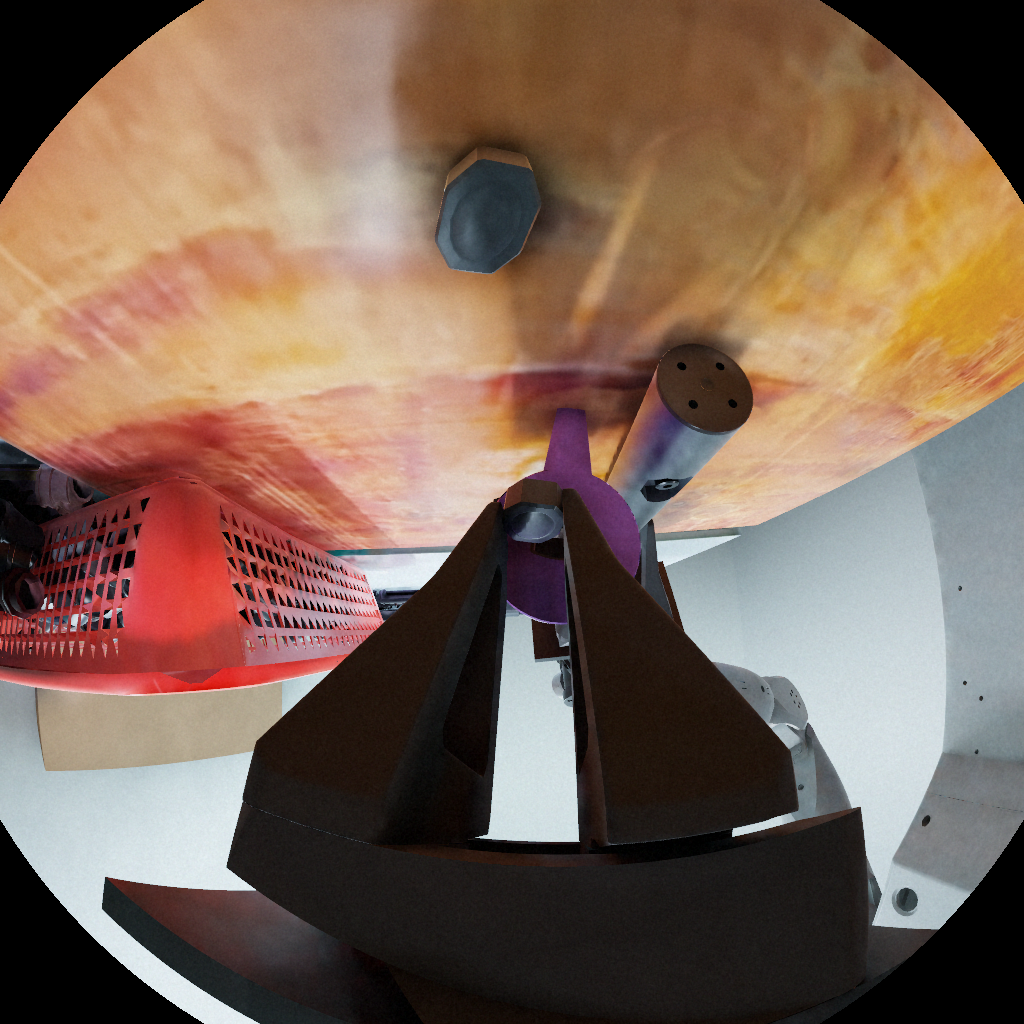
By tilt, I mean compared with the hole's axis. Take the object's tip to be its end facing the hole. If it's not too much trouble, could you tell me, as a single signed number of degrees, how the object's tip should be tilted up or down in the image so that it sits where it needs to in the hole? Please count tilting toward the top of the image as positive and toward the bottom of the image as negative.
+10°
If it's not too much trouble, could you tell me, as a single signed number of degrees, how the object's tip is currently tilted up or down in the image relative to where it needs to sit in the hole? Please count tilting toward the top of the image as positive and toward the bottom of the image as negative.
-10°
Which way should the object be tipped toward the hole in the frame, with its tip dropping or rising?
rising
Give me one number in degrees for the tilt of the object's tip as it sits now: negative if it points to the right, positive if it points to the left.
+8°
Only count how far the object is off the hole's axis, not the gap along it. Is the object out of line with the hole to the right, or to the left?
left
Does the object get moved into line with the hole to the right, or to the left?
right
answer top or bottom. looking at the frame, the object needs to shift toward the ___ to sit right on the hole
bottom
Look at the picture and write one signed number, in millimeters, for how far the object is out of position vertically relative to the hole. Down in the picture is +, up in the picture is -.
-2.6 mm
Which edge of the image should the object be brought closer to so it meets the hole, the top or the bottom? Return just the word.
bottom
